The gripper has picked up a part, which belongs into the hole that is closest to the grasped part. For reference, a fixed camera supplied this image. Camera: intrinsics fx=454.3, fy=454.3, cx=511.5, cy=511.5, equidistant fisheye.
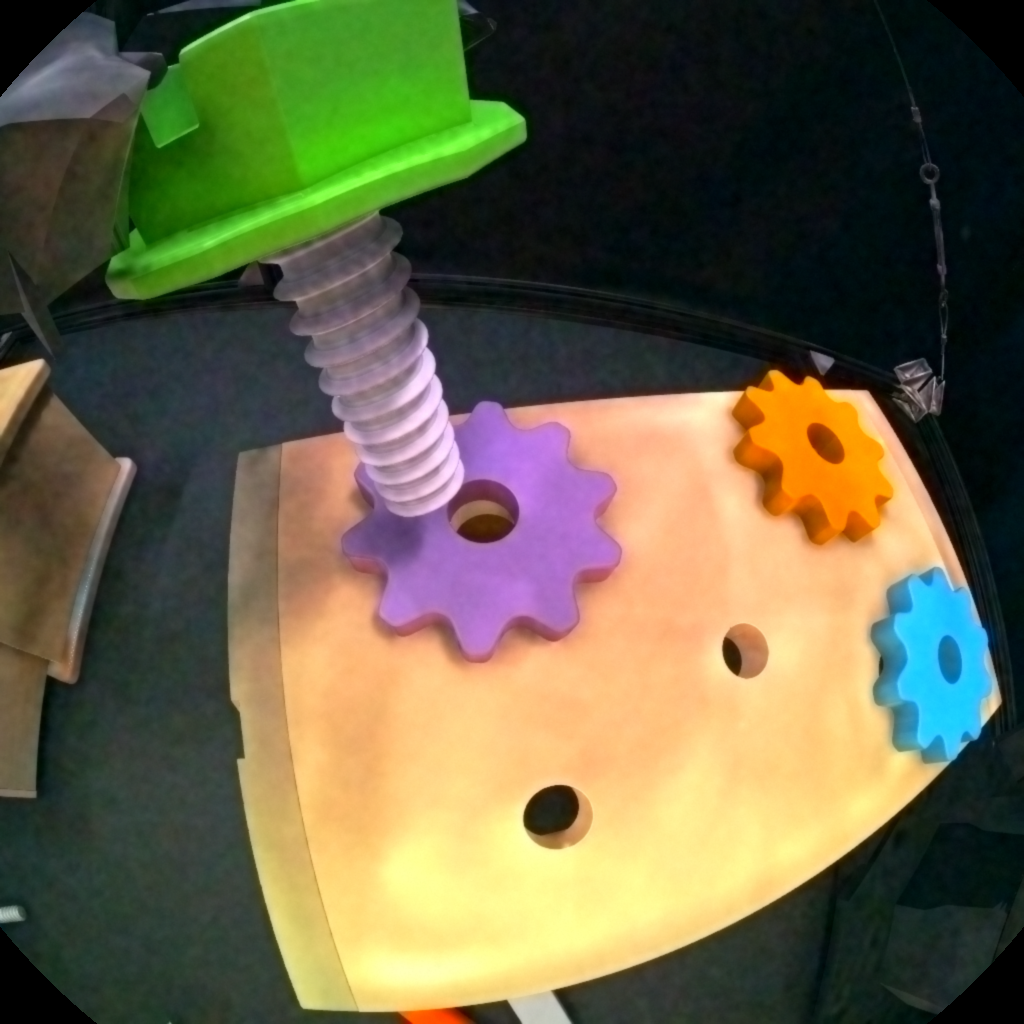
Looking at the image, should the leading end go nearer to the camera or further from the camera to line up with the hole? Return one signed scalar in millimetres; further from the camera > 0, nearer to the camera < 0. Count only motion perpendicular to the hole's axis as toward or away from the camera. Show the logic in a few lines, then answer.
Leading end at (420,491), hole at (483,509)
Gap along the axis ≈ 16.4 mm
Pushed straight in, it lands at (429,537)
Its miss has a component of 24.2 px nearer to the camera
Scale that way ≈ 4.91 px/mm
Offset = 24.2 / 4.91 = 4.9 mm
Answer: 4.9
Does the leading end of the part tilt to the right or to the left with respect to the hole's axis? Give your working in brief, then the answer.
Leading end at (420,491)
30 mm back along its center line: (352,327)
If it were straight, that would be at (394,332)
The difference has a component of 44.5 px to the left
At about 10.09 px/mm, that's 44.5 / 10.09 = 4.4 mm
Its upper end leans asin(4.4 / 30) = 8° that way, so its leading end points to the right
Answer: Right
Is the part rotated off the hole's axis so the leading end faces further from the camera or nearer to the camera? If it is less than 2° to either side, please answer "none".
Nearer
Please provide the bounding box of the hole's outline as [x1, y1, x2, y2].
[447, 479, 519, 542]
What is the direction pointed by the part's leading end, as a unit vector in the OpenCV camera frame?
[0.07, 0.50, 0.86]
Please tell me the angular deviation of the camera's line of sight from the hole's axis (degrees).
28
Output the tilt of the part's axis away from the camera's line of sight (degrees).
36
